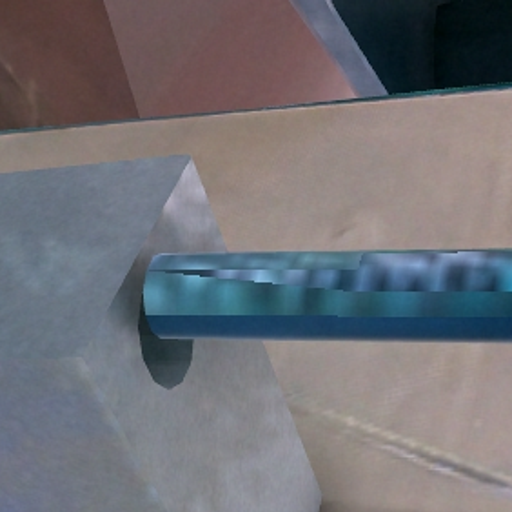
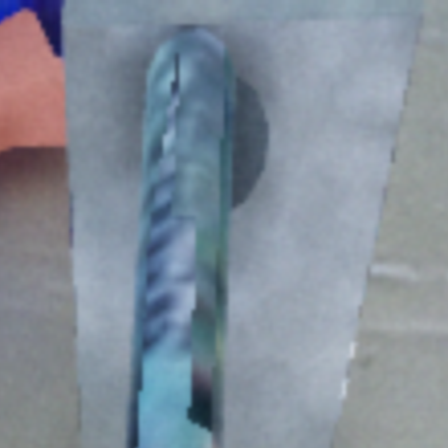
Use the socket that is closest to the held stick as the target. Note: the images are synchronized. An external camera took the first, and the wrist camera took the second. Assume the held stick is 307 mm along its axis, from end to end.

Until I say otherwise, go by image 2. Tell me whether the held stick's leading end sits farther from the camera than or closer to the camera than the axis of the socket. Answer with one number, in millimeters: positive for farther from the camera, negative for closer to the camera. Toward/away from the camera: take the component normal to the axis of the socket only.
-7.6

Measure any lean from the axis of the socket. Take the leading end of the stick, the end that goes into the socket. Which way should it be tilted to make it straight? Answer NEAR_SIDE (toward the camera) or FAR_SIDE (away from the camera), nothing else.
FAR_SIDE

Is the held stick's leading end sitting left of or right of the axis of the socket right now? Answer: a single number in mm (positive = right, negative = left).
-2.4

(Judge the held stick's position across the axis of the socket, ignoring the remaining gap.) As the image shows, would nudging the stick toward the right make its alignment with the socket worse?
No
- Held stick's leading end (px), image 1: (161, 296)
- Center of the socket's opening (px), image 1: (167, 330)
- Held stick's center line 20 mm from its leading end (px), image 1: (320, 296)
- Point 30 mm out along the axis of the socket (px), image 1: (391, 320)
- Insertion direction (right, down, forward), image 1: [-0.95, 0.02, 0.31]
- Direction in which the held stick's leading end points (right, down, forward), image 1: [-0.97, -0.02, 0.26]
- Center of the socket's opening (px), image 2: (206, 149)
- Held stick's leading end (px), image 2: (190, 87)
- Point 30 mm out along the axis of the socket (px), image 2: (197, 331)
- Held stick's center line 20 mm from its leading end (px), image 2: (183, 226)
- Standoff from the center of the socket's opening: 3.0 mm
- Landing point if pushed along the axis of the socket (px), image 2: (191, 69)
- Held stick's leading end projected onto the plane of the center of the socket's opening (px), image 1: (139, 297)

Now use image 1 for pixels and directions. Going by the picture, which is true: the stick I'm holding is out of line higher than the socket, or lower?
higher

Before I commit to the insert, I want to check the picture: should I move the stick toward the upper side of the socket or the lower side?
Move it toward the lower side in the picture.

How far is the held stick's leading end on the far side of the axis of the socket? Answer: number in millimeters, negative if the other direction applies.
-6.7

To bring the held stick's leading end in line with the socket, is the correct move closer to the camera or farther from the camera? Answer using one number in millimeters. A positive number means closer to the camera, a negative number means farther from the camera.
-6.7
